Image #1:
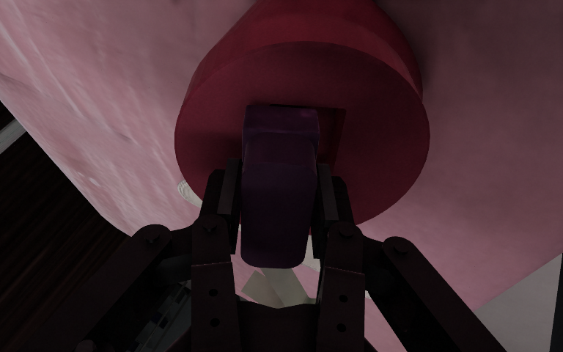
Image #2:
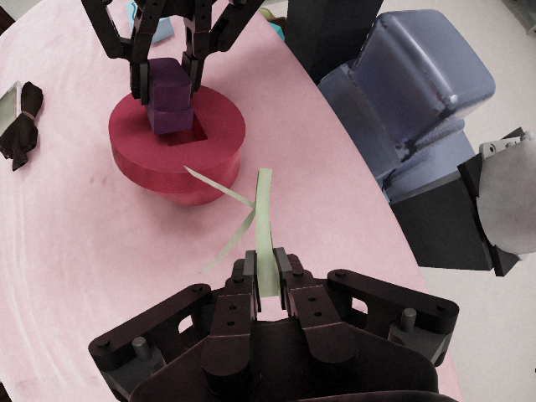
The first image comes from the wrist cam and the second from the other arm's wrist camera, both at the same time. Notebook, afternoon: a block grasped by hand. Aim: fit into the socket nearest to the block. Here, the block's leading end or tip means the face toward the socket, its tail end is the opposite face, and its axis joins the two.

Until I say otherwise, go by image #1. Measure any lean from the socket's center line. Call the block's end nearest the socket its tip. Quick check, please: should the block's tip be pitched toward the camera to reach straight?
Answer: Yes

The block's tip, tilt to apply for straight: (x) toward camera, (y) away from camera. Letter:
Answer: x

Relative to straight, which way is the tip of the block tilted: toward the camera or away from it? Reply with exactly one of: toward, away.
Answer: away

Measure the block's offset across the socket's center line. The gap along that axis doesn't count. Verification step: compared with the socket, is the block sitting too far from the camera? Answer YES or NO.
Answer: NO

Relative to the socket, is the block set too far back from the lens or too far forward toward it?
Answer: Too far forward toward the lens, 4.2 mm.

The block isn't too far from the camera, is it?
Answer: No, it isn't.

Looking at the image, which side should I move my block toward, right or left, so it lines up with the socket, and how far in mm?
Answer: Right, 11.7 mm

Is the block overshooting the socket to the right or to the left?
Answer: left
